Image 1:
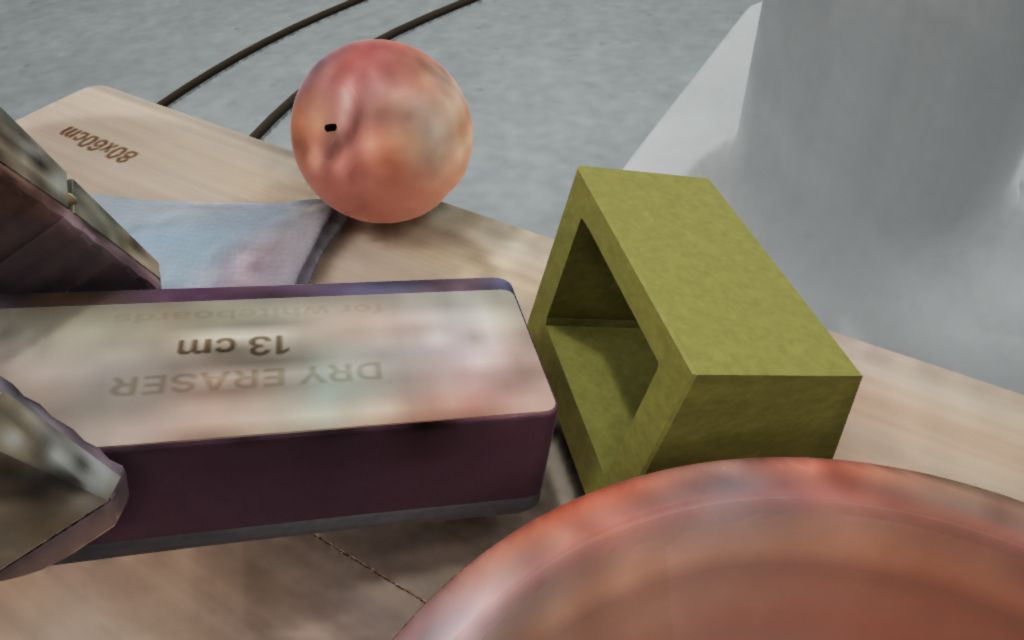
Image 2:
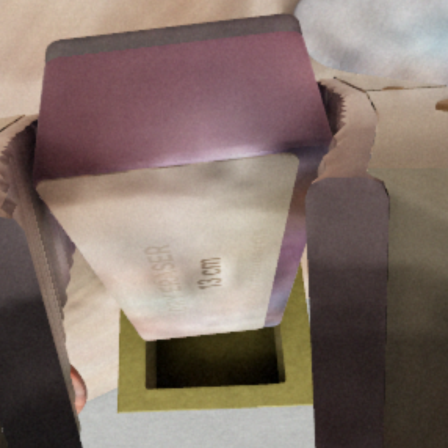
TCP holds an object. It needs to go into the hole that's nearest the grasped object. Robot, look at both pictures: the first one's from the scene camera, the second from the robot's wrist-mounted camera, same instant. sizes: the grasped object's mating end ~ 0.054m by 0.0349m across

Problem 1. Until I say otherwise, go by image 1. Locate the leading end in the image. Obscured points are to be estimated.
(525, 387)

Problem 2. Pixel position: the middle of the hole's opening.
(593, 340)

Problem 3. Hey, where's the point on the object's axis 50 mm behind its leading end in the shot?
(327, 401)

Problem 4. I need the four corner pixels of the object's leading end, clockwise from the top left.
(510, 276), (562, 409), (541, 509), (497, 371)

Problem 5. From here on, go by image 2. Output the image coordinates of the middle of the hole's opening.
(212, 336)

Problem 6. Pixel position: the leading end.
(206, 290)

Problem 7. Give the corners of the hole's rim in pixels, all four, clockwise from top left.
(145, 293), (275, 286), (286, 383), (145, 389)

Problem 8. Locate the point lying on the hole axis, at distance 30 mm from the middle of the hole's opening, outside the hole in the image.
(209, 327)

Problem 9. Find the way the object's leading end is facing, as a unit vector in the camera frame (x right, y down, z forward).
[0.07, 0.53, 0.84]

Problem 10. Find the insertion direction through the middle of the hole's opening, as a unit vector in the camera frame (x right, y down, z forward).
[0.08, 0.44, 0.89]

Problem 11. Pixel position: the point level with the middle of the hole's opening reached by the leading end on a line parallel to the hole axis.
(208, 297)

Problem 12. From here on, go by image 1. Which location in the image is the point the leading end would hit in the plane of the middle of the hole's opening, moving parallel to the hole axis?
(576, 387)

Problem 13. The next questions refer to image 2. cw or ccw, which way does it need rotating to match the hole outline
cw

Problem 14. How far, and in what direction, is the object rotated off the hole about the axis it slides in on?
3 degrees counterclockwise

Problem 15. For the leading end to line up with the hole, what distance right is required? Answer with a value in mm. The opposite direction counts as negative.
1.5

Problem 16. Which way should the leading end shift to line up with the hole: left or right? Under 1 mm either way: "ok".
right

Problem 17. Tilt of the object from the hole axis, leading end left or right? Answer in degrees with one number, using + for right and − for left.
0

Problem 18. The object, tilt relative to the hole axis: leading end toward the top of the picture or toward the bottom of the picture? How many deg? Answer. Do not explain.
down, 6°

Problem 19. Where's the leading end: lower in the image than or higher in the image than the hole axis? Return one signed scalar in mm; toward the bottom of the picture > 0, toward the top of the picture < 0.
-16.1

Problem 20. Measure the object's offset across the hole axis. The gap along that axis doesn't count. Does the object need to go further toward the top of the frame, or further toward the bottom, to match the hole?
Further toward the bottom

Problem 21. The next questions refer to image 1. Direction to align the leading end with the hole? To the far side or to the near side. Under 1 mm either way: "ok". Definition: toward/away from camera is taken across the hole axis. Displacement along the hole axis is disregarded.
near side

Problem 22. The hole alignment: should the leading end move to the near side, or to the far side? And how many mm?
near side, 10.5 mm

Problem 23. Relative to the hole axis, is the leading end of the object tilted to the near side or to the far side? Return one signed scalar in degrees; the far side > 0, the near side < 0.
-5

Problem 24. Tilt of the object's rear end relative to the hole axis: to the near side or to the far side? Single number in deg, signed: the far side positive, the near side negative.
5
